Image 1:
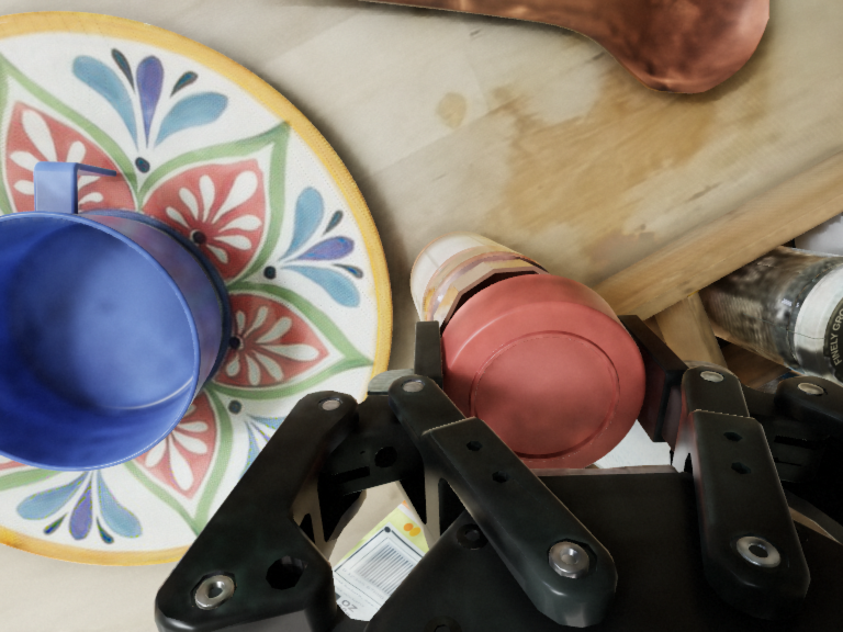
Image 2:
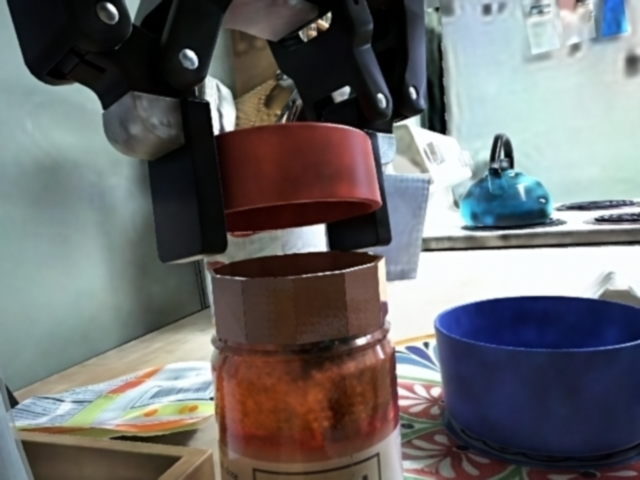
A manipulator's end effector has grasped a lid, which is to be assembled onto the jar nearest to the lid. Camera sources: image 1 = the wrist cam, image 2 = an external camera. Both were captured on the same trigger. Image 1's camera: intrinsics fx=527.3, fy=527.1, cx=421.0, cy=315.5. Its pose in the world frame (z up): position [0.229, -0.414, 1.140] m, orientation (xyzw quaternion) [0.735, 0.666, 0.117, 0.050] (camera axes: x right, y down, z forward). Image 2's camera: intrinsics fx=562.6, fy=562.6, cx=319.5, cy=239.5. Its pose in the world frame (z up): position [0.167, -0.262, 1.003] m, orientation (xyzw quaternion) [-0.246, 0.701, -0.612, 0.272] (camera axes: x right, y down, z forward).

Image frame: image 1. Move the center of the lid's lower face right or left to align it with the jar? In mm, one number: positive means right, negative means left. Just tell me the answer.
-1.1

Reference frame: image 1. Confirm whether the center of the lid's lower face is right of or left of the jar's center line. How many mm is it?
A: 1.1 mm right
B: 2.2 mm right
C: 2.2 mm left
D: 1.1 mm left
A

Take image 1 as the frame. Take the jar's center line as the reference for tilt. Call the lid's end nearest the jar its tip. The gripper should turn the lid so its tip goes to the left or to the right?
So the tip goes to the left.

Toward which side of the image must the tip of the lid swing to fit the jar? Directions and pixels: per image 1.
Left

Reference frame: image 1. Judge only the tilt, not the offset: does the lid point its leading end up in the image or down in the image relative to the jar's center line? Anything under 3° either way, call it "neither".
Up

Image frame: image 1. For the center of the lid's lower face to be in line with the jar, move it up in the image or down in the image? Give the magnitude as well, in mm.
3.1 mm up

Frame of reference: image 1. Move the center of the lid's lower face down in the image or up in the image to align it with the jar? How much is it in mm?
3.1 mm up
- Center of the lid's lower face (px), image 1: (530, 363)
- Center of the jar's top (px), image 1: (515, 341)
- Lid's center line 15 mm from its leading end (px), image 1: (540, 389)
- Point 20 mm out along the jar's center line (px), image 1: (534, 361)
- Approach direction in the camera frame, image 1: [-0.10, -0.23, 0.97]
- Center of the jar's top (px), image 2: (296, 262)
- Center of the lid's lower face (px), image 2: (282, 218)
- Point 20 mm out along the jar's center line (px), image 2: (290, 191)
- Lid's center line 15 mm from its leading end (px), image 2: (276, 166)
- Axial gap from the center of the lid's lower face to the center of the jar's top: 12.5 mm
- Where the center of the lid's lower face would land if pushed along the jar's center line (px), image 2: (286, 262)
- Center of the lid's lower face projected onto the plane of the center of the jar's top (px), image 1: (518, 350)
